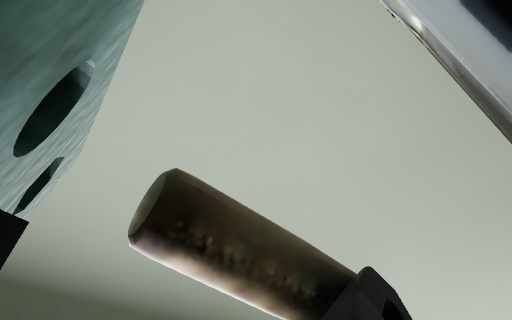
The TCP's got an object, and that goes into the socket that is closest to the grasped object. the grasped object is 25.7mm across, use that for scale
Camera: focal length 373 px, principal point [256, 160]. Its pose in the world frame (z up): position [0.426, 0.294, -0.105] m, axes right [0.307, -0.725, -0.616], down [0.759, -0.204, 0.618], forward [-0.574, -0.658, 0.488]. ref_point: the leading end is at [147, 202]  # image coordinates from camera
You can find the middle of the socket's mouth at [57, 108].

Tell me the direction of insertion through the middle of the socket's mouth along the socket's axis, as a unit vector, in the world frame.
[-0.53, 0.85, 0.00]

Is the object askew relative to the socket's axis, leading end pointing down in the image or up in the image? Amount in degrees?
5° down

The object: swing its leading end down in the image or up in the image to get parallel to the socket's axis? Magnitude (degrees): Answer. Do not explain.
5° up

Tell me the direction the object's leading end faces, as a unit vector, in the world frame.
[-0.42, 0.91, -0.01]

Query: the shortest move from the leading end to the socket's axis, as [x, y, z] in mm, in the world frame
[-5.6, -3.5, -4.4]

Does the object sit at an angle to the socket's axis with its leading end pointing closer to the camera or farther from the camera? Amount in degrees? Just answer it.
6° closer
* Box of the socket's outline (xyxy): [13, 60, 94, 157]
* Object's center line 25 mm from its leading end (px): [220, 241]
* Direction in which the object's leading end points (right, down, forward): [-0.78, -0.51, -0.36]
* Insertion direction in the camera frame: [-0.78, -0.58, -0.25]
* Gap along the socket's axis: 33.5 mm
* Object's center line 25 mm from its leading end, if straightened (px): [219, 249]
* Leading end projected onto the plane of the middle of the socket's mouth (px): [36, 131]
